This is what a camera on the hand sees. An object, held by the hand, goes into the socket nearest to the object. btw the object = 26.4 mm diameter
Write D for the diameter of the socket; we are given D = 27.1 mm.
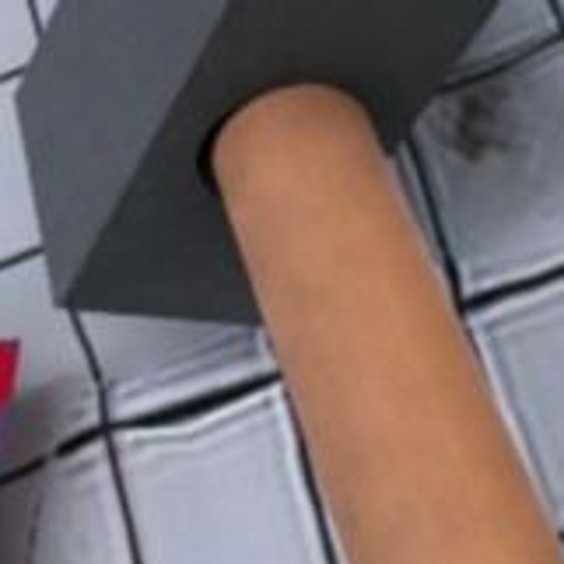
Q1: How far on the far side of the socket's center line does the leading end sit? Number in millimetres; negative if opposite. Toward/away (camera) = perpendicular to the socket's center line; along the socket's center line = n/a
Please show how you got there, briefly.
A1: Leading end at [290, 142], socket at [277, 150]
Gap along the axis ≈ 1.3 mm
Pushed straight in, it lands at [288, 137]
Its miss has a component of 9.0 px closer to the camera
Scale that way ≈ 4.08 px/mm
Offset = 9.0 / 4.08 = 2.2 mm
Answer: -2.2

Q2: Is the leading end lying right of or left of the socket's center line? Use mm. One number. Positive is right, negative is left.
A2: 2.4

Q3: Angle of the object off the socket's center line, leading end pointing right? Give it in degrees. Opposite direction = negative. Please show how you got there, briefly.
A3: Leading end at [290, 142]
50 mm back along its center line: [388, 392]
If it were straight, that would be at [383, 393]
The difference has a component of 5.3 px right
At about 7.18 px/mm, that's 5.3 / 7.18 = 0.7 mm
Its tail end leans asin(0.7 / 50) = 1° that way, so its leading end points left
Answer: -1

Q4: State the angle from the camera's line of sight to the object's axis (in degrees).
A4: 48°

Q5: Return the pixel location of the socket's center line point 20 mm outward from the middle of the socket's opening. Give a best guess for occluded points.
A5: [310, 240]

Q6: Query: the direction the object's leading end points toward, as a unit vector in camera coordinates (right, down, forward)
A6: [-0.32, -0.72, 0.61]

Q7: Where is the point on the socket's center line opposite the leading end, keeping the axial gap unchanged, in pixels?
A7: [279, 156]

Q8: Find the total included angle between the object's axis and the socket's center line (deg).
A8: 1°
